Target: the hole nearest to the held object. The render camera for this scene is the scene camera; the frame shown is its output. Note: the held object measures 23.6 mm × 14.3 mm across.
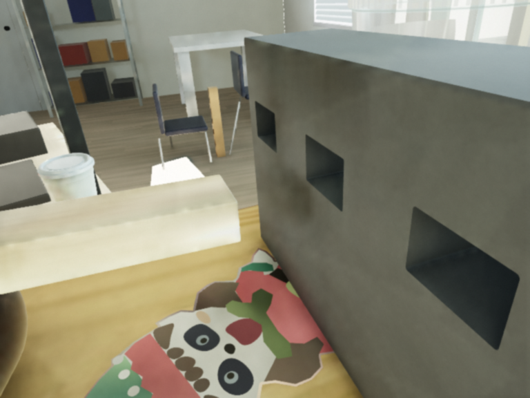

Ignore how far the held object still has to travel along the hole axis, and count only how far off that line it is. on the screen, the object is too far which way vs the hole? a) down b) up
a
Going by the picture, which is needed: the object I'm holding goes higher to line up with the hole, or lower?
higher
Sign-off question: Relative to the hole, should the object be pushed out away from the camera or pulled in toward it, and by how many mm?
In toward the camera, 4.6 mm
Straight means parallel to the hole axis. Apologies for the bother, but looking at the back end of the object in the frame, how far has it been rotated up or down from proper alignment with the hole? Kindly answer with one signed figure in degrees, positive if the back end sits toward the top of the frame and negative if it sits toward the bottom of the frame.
+1.6°
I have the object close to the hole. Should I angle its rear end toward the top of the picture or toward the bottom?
Bottom
